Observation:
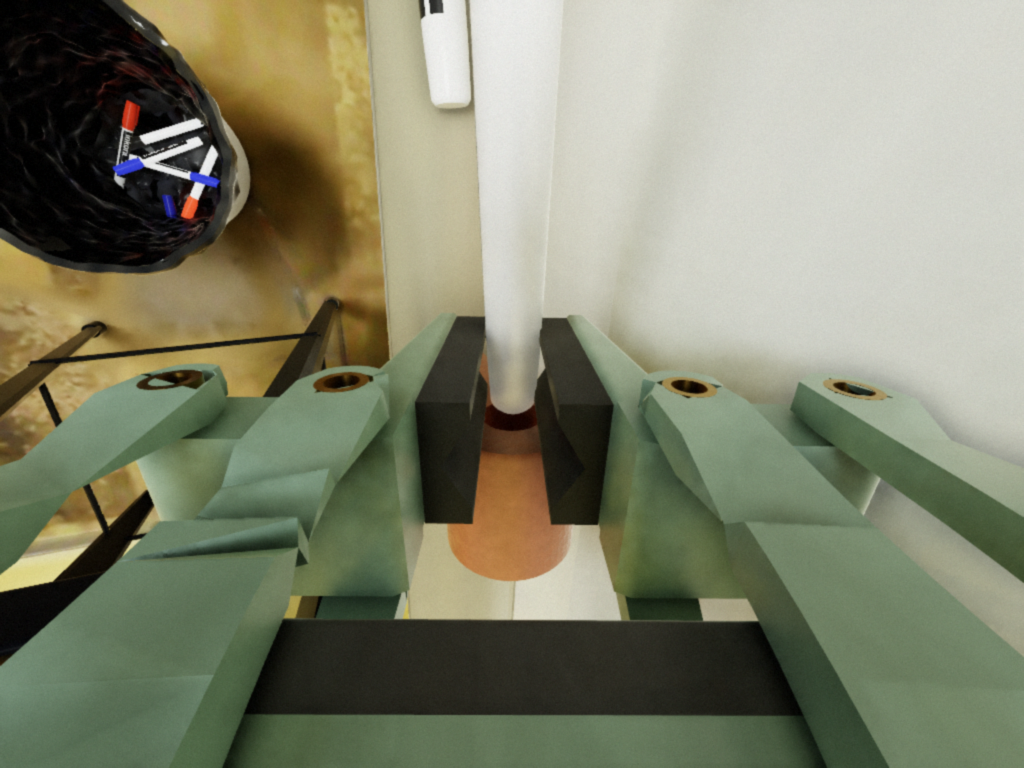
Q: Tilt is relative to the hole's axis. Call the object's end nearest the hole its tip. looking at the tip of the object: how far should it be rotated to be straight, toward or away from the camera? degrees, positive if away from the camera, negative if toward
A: -20°
